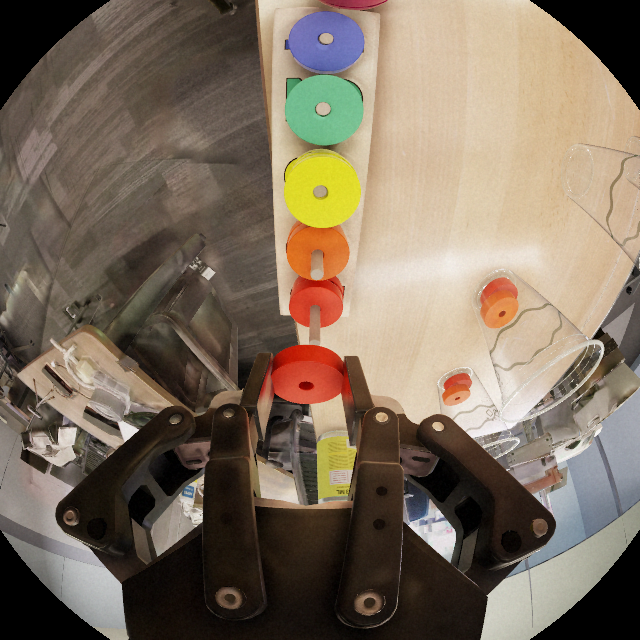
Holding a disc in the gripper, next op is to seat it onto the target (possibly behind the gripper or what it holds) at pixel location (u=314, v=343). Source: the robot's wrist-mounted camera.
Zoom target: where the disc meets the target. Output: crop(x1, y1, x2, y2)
crop(240, 300, 350, 410)
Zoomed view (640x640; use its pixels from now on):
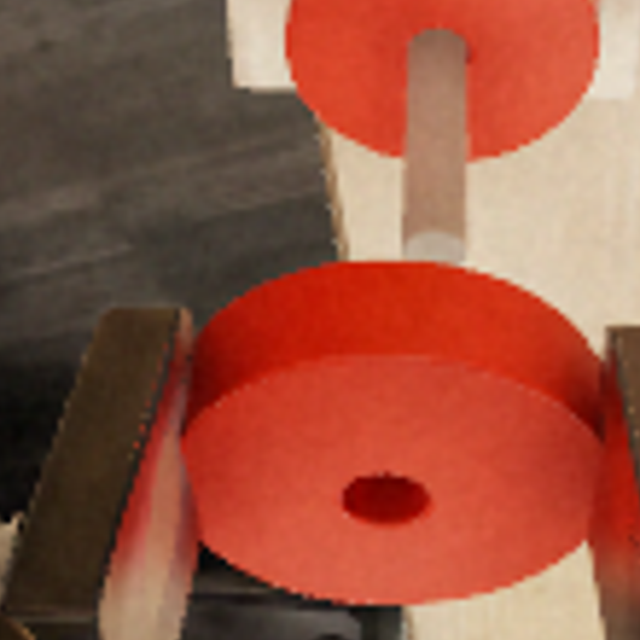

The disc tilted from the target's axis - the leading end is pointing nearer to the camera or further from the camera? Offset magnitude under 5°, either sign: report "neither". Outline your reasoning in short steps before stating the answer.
If it were straight, the disc would be seen about 53° from end-on
It's seen about 52° from end-on
Its tail end leans 53 - 52 = 1° nearer to the camera, so its leading end points further from the camera
Answer: neither

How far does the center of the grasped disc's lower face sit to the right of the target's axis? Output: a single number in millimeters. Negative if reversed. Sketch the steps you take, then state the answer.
Leading end at [392, 399], target at [434, 255]
Gap along the axis ≈ 24.5 mm
Pushed straight on, it lands at [399, 197]
Its miss has a component of 36.8 px to the left
Scale that way ≈ 10.08 px/mm
Offset = 36.8 / 10.08 = 3.7 mm
Answer: -3.7

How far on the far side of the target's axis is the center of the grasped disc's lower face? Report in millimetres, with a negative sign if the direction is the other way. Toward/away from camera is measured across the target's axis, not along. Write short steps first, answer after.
Leading end at [392, 399], target at [434, 255]
Gap along the axis ≈ 24.5 mm
Pushed straight on, it lands at [399, 197]
Its miss has a component of 57.4 px nearer to the camera
Scale that way ≈ 6.88 px/mm
Offset = 57.4 / 6.88 = 8.3 mm
Answer: -8.3
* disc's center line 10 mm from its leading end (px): [391, 495]
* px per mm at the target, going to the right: 9.9
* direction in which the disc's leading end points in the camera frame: [-0.02, -0.67, 0.75]
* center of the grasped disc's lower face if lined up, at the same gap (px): [433, 455]
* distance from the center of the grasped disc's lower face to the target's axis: 9.1 mm
